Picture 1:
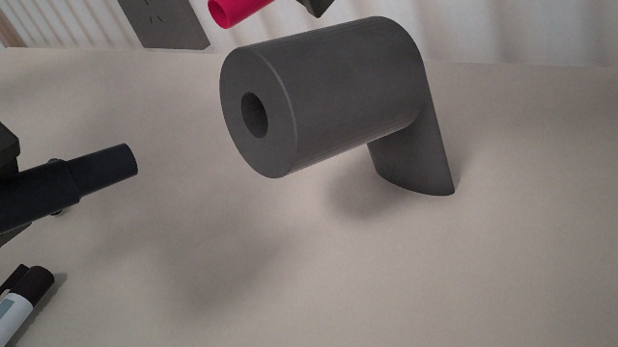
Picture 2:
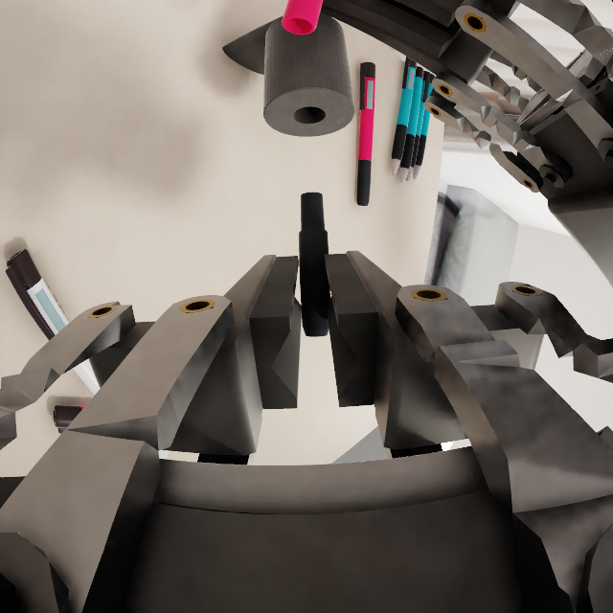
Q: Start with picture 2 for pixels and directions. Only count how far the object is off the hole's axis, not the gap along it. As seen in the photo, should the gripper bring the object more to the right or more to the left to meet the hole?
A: It should bring it more to the right.

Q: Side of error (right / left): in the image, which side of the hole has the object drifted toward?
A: Left

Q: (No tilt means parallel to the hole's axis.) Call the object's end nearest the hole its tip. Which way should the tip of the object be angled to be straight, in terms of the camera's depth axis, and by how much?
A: Away from the camera, 2.3°

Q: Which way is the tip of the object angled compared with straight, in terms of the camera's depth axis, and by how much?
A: Toward the camera, 2.3°

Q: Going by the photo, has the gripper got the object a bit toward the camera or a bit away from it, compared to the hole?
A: A bit away from the camera, 0.6 mm.

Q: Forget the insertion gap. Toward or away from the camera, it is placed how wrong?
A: Too far away from the camera
